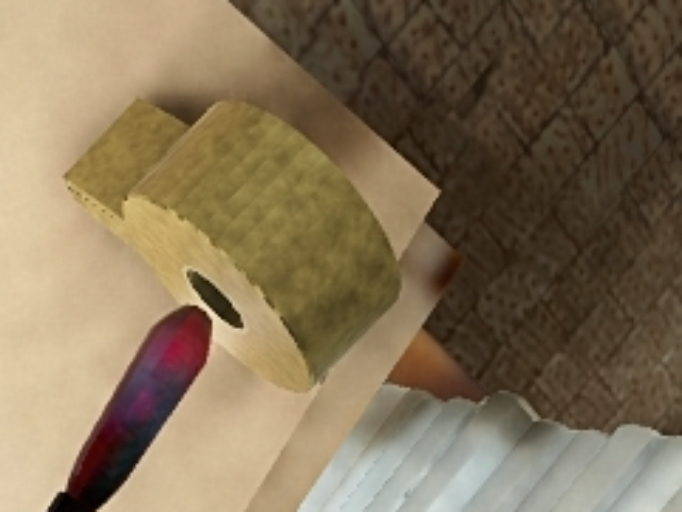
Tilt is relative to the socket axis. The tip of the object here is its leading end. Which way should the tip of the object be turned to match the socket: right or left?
Right
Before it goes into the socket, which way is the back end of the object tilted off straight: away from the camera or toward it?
The back end is tilted 24° toward the camera.
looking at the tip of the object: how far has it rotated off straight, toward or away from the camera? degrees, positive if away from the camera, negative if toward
+24°
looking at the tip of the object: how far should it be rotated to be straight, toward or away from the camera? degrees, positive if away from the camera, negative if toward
-24°
